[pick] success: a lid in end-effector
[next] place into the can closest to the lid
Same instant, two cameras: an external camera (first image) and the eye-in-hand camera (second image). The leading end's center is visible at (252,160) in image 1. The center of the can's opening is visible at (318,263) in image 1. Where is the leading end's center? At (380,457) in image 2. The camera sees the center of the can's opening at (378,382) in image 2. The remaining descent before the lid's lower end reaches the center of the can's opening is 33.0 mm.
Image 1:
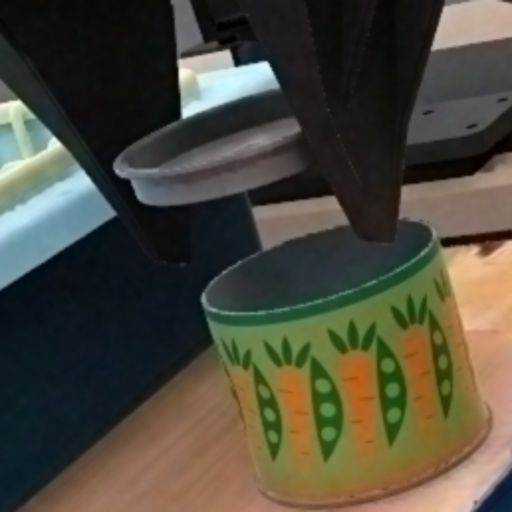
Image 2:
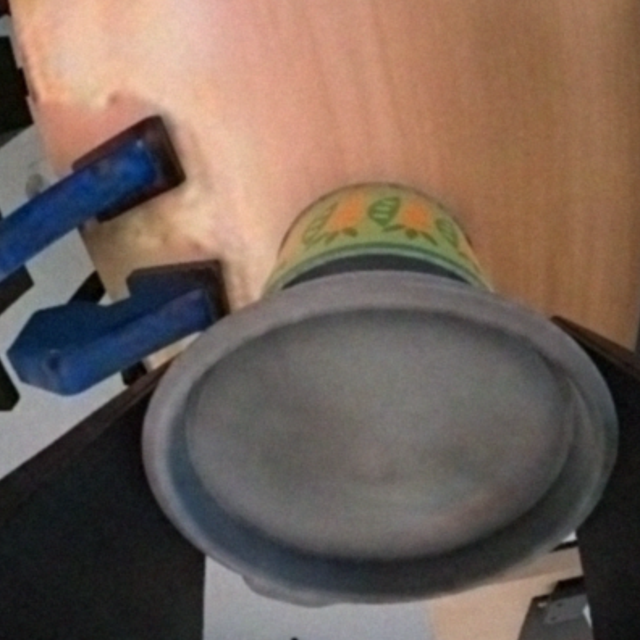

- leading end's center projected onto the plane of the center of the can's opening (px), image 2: (378,337)
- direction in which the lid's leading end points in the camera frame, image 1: [0.29, 0.90, 0.32]
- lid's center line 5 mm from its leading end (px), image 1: (246,141)
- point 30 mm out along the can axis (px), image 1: (285,154)
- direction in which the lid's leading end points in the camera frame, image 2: [-0.03, -0.63, 0.78]
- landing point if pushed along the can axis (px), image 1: (290,282)
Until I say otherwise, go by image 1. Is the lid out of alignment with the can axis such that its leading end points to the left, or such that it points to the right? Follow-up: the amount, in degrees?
1° right
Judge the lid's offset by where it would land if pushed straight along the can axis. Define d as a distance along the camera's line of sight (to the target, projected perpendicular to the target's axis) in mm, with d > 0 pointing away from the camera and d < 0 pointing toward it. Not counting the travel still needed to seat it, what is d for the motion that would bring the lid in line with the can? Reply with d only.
9
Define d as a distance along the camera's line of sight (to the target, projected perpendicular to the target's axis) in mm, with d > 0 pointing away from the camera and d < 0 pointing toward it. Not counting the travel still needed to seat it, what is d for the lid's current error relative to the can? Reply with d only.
-9
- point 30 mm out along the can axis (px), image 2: (380,489)
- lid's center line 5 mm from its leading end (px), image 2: (381,483)
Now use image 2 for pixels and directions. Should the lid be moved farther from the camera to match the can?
Yes
